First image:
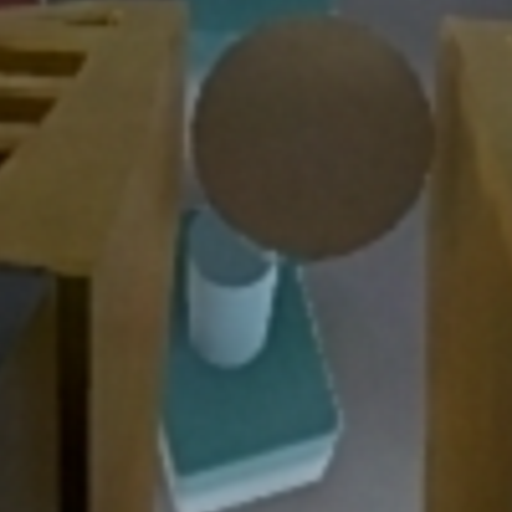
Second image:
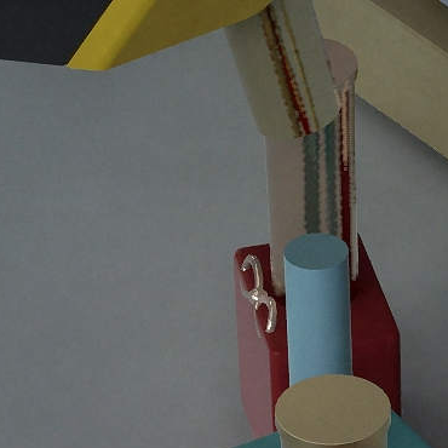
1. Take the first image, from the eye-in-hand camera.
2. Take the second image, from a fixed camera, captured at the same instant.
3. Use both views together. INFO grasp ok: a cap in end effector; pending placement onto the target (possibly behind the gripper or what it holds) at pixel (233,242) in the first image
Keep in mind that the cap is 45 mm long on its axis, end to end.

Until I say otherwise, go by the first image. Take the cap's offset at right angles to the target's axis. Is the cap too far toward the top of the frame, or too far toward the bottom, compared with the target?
Too far toward the bottom
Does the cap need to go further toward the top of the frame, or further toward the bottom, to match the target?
Further toward the top
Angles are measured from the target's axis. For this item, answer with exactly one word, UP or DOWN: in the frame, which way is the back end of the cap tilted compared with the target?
DOWN
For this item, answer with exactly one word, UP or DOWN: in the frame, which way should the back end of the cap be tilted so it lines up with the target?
UP
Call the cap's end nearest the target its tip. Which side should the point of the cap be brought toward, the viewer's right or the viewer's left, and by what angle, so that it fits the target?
The viewer's left, 2°
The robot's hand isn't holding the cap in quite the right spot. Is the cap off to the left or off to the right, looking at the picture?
It's off to the right.
